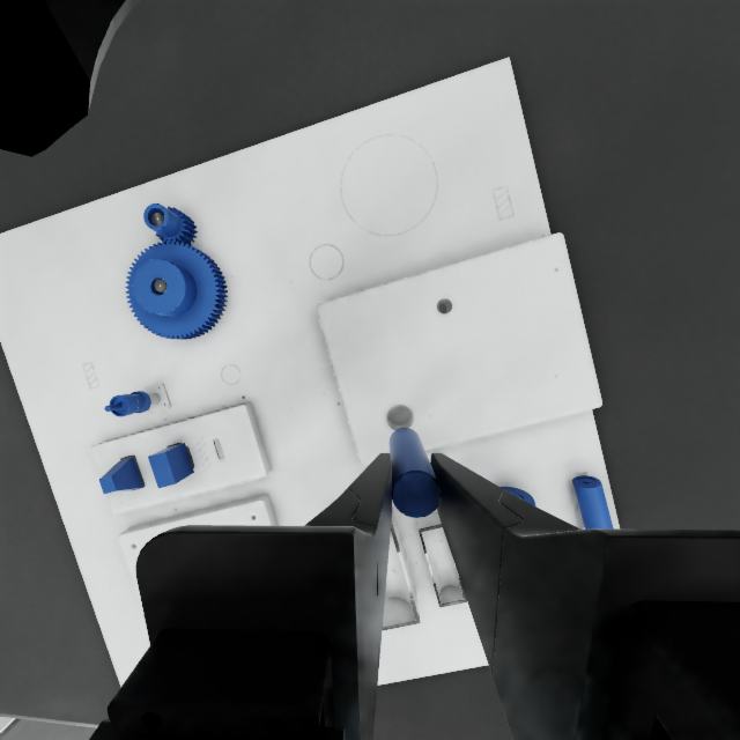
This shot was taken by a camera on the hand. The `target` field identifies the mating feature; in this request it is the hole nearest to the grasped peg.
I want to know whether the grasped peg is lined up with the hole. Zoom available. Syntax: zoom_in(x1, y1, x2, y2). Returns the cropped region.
zoom_in(340, 380, 490, 530)
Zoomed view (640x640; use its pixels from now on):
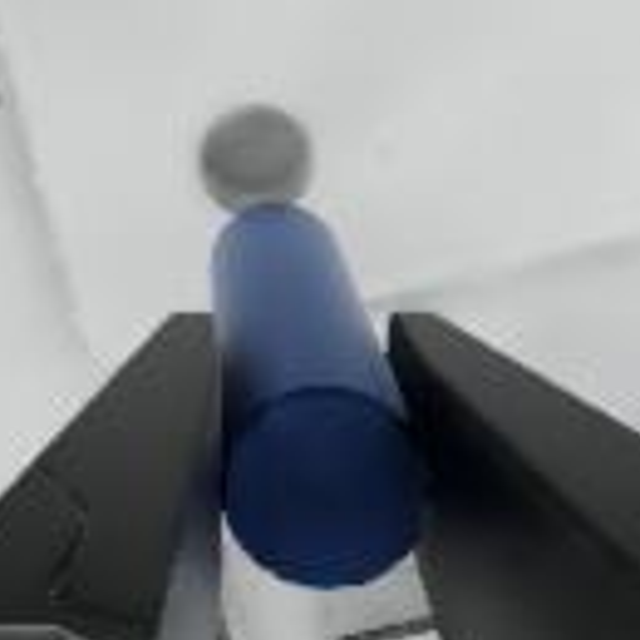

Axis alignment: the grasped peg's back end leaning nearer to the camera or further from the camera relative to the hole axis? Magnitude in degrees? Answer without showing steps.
0°

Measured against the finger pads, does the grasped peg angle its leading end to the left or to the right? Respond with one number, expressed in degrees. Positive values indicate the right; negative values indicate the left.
1

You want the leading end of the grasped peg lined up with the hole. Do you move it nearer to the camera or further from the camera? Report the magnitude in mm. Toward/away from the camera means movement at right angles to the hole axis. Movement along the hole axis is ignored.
4.9 mm nearer
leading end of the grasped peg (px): x=276, y=267
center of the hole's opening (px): x=255, y=162
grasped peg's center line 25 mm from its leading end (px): x=295, y=353
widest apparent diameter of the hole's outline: 116 px
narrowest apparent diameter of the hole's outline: 113 px
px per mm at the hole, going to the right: 6.9
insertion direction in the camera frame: [0.06, -0.07, 1.00]
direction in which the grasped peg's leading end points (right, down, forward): [0.05, -0.06, 1.00]
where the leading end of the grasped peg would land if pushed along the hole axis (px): x=260, y=195
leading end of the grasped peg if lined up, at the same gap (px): x=270, y=227
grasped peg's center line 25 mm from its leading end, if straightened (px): x=295, y=355
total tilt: 0°
